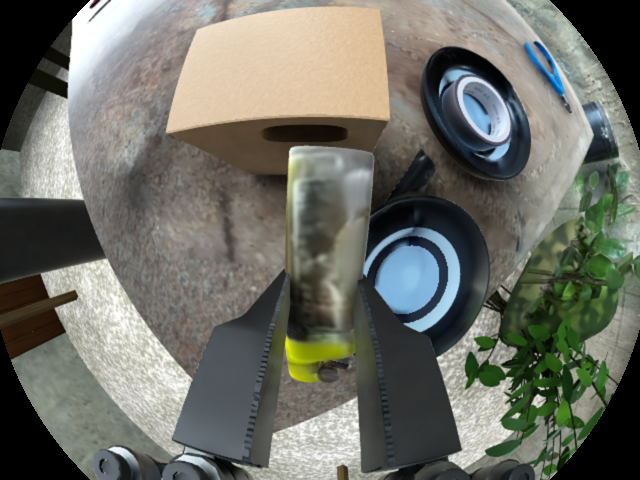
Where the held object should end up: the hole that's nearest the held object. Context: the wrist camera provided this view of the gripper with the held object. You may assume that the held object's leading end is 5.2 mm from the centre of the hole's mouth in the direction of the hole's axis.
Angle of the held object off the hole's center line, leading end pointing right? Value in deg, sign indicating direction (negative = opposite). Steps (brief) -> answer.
Leading end at (330, 148)
50 mm back along its center line: (322, 306)
If it were straight, that would be at (322, 317)
The difference has a component of 0.7 px right
At about 3.14 px/mm, that's 0.7 / 3.14 = 0.2 mm
Its rear end leans asin(0.2 / 50) = 0° that way
So: 0

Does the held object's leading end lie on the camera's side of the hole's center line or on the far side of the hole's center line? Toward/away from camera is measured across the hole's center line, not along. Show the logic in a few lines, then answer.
Leading end at (330, 148), hole at (303, 134)
Gap along the axis ≈ 5.2 mm
Pushed straight in, it lands at (331, 132)
Its miss has a component of 3.1 px towards the camera
Scale that way ≈ 1.2 px/mm
Offset = 3.1 / 1.2 = 2.6 mm
So: Camera's side

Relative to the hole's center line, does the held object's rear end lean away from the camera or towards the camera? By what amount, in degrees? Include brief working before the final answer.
If it were straight, the held object would be seen about 72° from end-on
It's seen about 80° from end-on
Its rear end leans 80 - 72 = 8° away from the camera, so its leading end points towards the camera
So: Away, 8°

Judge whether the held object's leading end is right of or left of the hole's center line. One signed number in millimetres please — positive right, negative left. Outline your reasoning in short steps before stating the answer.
Leading end at (330, 148), hole at (303, 134)
Gap along the axis ≈ 5.2 mm
Pushed straight in, it lands at (331, 132)
Its miss has a component of 27.7 px right
Scale that way ≈ 3.36 px/mm
Offset = 27.7 / 3.36 = 8.2 mm
So: 8.2
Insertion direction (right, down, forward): [0.05, -1.00, -0.09]
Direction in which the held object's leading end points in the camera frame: [0.05, -0.97, -0.23]
